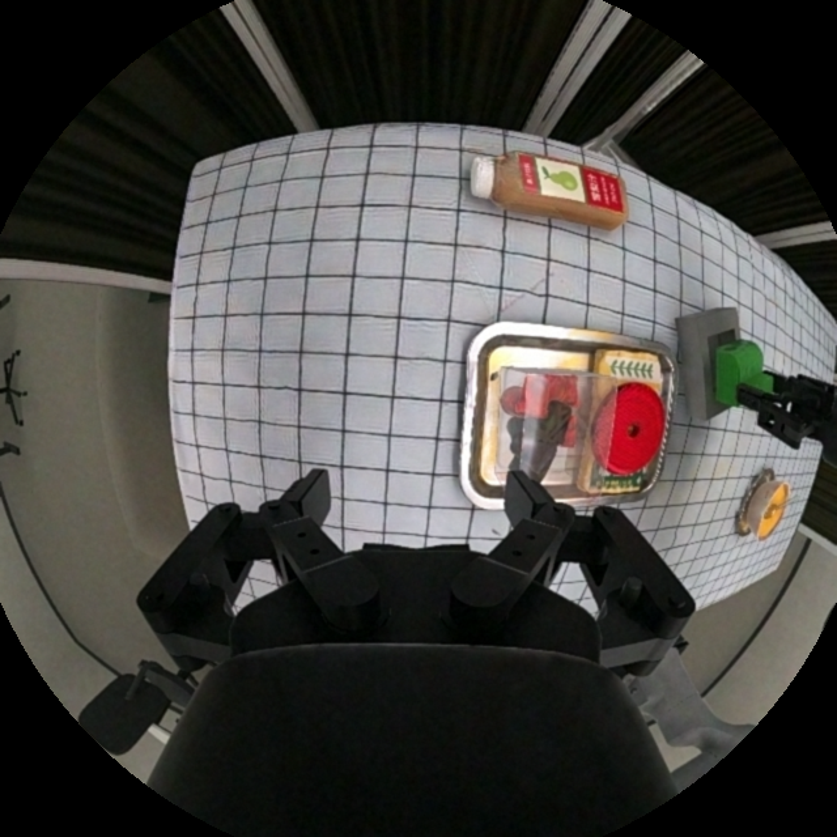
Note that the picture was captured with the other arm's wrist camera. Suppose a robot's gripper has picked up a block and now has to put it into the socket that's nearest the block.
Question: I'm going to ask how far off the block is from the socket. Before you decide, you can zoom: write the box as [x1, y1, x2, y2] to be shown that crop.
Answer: [670, 300, 810, 440]
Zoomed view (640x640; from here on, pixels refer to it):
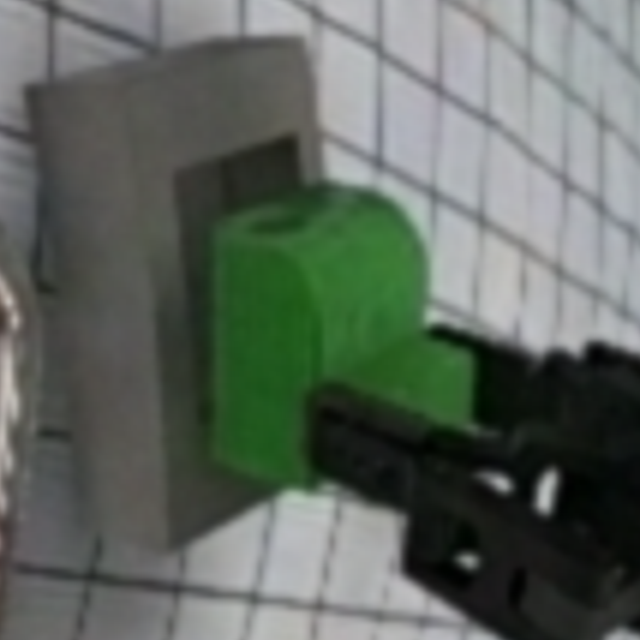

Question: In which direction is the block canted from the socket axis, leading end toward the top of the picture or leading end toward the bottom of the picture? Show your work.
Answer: Leading end at (271, 316)
50 mm back along its center line: (415, 364)
If it were straight, that would be at (413, 339)
The difference has a component of 24.1 px toward the bottom of the picture
At about 4.17 px/mm, that's 24.1 / 4.17 = 5.8 mm
Its rear end leans asin(5.8 / 50) = 7° that way, so its leading end points toward the top of the picture
So: up

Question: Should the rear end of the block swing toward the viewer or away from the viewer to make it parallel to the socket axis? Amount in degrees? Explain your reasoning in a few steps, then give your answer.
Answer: If it were straight, the block would be seen about 56° from end-on
It's seen about 59° from end-on
Its rear end leans 59 - 56 = 3° away from the viewer, so its leading end points toward the viewer
So: 3° toward
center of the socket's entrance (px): (252, 275)
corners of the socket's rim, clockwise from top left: (170, 172), (296, 130), (319, 366), (196, 427)
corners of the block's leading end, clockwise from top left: (209, 222), (324, 177), (321, 399), (207, 461)
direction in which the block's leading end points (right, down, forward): [-0.05, -0.33, 0.94]
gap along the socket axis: 6.5 mm
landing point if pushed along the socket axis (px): (254, 313)
